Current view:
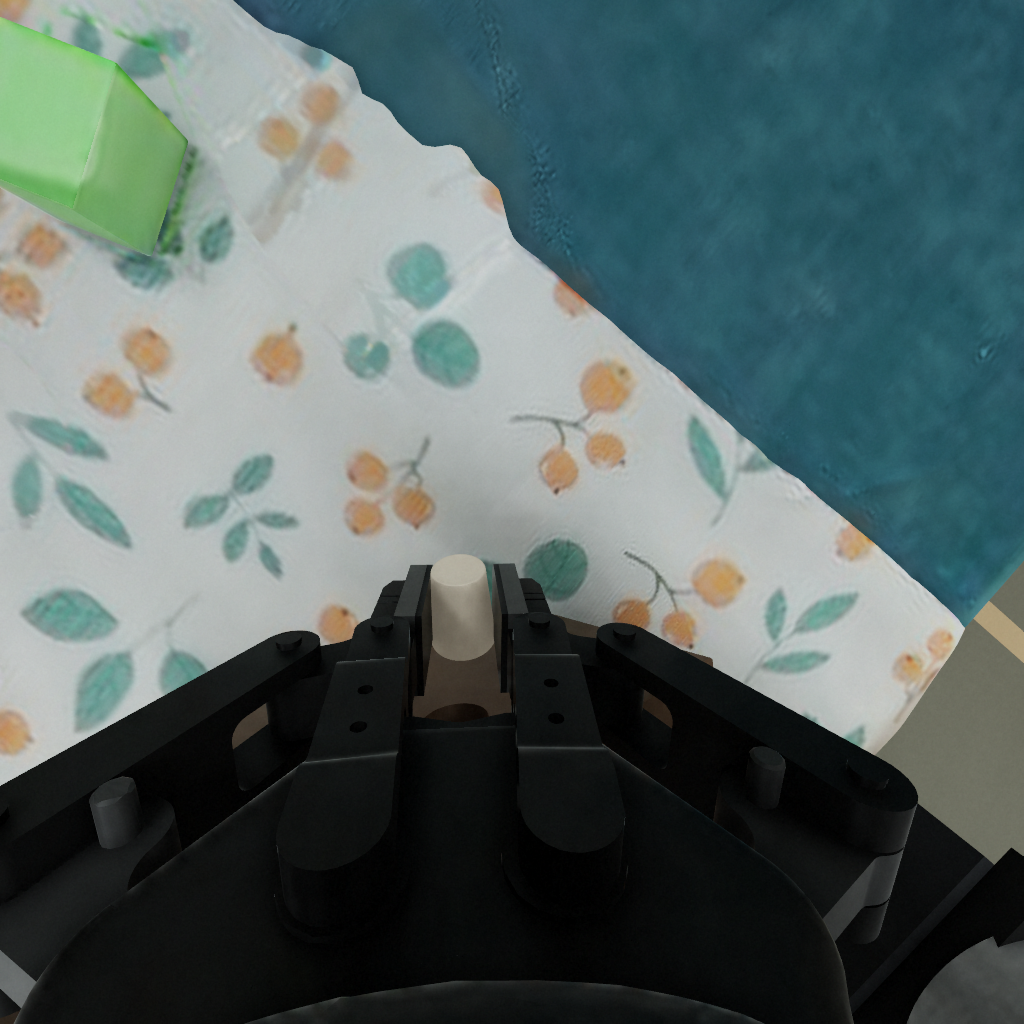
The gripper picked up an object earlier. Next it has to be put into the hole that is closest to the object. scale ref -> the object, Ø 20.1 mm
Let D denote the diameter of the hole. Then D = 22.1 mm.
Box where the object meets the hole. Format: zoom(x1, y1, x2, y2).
zoom(290, 470, 590, 770)
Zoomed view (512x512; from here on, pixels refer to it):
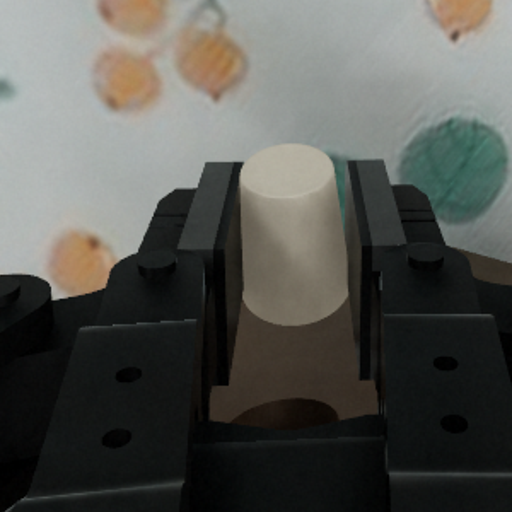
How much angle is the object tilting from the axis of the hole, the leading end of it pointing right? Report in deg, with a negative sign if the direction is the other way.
-1
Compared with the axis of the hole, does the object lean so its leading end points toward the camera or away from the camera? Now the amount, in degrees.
away, 24°
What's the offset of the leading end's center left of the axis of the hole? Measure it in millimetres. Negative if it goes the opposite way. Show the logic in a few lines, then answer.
Leading end at [296, 286], hole at [280, 428]
Gap along the axis ≈ 27.0 mm
Pushed straight in, it lands at [313, 423]
Its miss has a component of 33.4 px right
Scale that way ≈ 5.38 px/mm
Offset = 33.4 / 5.38 = 6.2 mm
Final answer: -6.2
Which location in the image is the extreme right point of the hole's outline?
[338, 417]
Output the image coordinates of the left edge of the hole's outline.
[221, 439]
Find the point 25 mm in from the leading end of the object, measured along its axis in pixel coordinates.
[287, 177]
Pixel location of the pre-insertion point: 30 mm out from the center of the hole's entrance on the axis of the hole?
[260, 275]
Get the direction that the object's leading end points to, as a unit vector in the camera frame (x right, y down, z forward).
[0.01, 0.87, 0.50]
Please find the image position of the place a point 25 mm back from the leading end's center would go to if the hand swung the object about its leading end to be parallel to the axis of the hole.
[280, 154]
